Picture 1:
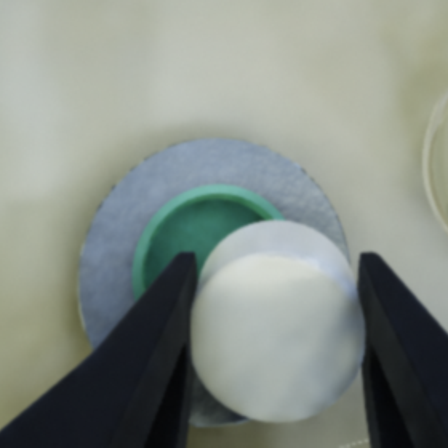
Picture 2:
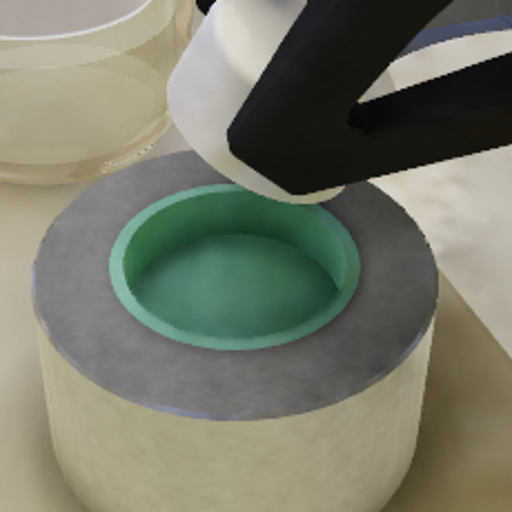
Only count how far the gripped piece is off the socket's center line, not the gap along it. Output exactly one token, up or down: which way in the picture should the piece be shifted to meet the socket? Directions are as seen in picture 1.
up

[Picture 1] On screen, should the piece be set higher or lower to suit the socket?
higher

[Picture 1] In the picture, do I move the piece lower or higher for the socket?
Move it higher in the picture.

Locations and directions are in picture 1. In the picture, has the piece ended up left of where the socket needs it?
No

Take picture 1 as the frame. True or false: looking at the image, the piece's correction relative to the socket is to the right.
False

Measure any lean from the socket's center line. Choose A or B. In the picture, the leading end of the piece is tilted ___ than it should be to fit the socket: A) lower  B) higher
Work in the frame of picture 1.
B

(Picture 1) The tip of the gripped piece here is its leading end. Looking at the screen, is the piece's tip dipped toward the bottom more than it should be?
No

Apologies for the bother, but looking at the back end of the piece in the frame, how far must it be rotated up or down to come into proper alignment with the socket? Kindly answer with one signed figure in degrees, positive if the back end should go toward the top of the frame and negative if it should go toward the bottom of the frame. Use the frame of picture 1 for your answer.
+25°

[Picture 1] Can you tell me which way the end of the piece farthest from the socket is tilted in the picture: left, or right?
Left

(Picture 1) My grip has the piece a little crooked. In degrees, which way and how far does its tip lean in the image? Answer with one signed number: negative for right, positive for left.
-9°
